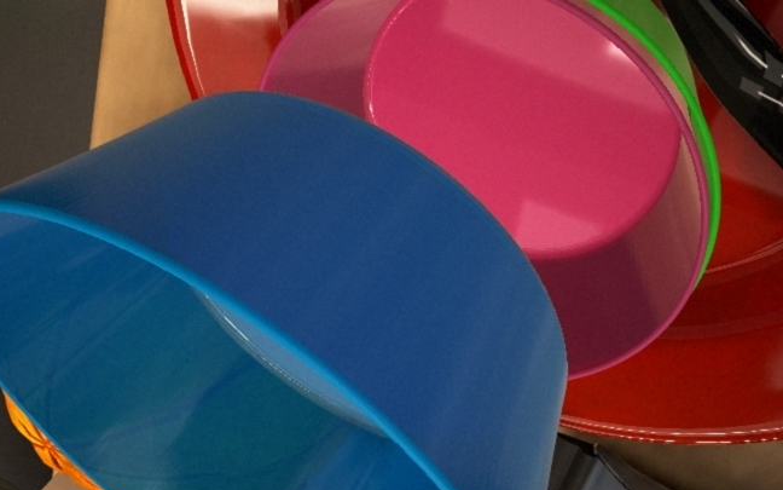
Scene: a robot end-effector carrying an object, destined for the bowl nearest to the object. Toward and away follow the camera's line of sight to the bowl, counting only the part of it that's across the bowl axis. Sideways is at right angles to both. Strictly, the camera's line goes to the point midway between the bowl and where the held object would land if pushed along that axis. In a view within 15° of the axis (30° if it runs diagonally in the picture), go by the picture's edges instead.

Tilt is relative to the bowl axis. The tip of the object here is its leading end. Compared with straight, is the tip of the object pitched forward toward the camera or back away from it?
The tip is pitched forward toward the camera.
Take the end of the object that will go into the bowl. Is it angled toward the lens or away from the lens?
Toward the lens
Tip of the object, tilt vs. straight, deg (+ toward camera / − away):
11°
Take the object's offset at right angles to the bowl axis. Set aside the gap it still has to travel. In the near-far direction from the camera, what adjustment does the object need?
Move it farther from the camera.
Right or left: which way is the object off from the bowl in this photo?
It's off to the left.
